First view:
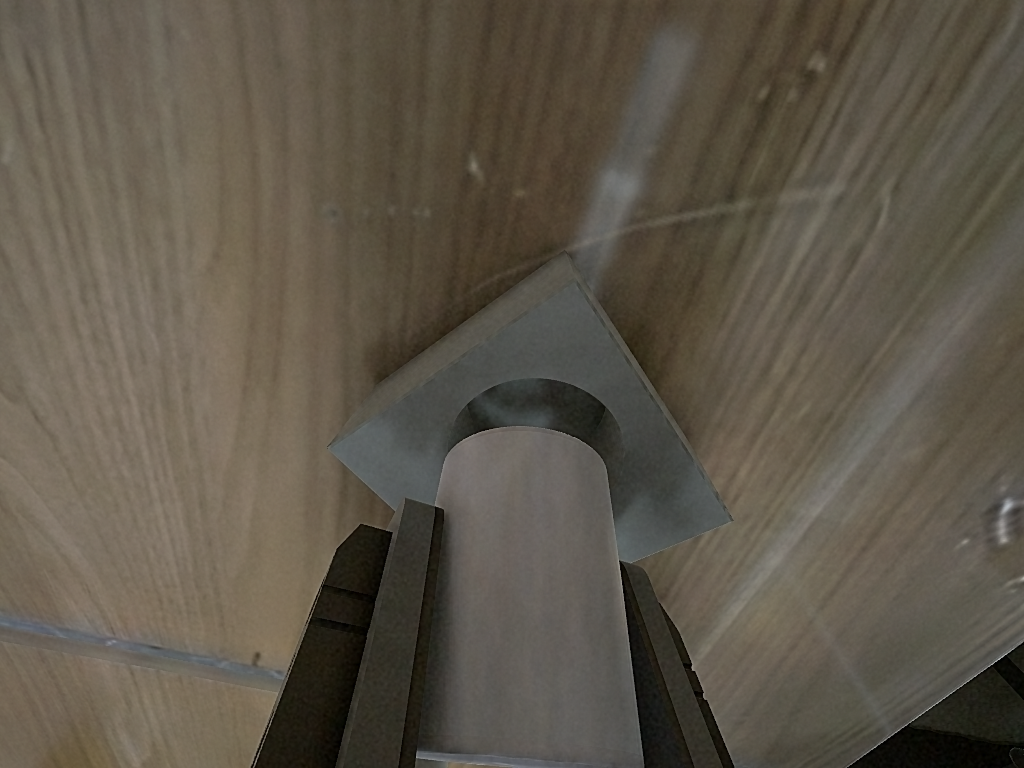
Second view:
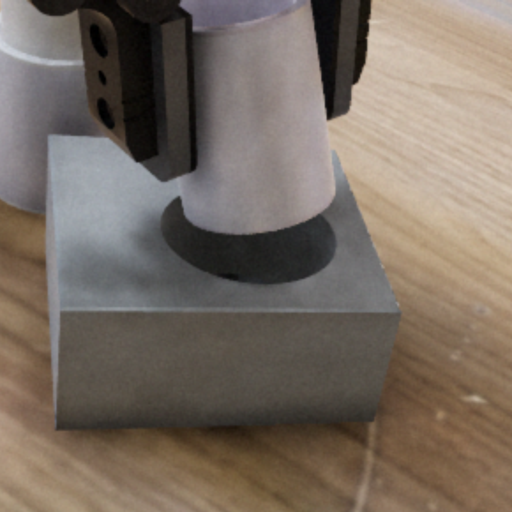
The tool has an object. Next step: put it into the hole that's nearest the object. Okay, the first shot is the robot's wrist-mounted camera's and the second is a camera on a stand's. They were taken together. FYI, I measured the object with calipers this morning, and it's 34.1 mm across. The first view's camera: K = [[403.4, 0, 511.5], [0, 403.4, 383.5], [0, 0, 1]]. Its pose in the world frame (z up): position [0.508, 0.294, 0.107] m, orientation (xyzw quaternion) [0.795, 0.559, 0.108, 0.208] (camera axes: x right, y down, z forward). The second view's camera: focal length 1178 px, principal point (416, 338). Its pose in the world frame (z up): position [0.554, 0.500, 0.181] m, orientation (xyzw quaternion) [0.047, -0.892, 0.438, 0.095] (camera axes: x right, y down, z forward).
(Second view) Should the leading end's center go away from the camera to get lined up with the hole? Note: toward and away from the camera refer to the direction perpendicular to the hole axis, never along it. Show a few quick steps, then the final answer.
The second view: leading end at (260, 201), hole at (249, 231)
The first view: leading end at (524, 476), hole at (534, 457)
Let g be the gap along the axis, d the offset away from the second view's camera, and s the offset to the right in the second view
s ≈ 1.2 mm
In the second view it looks 7.1 mm out along the axis: 0.84 g + 0.55 d = 7.1
In the first view it looks -2.2 mm across the axis (right is positive): -0.93 d - 0.37 s = -2.2
Solving: g = 7.2 mm, d = 1.9 mm
Answer: No
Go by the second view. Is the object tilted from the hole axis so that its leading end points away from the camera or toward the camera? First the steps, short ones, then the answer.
If it were straight, the object would be seen about 58° from end-on
It's seen about 66° from end-on
Its back end leans 66 - 58 = 8° away from the camera, so its leading end points toward the camera
Answer: Toward
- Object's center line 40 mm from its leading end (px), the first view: (514, 725)
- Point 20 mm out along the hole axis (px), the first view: (533, 524)
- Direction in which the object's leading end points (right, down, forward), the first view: [0.06, -0.71, 0.70]
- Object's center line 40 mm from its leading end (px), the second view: (230, 23)
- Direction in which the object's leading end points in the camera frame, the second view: [0.09, 0.85, 0.52]
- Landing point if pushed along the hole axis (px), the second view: (256, 227)
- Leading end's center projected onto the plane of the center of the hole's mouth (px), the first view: (525, 455)
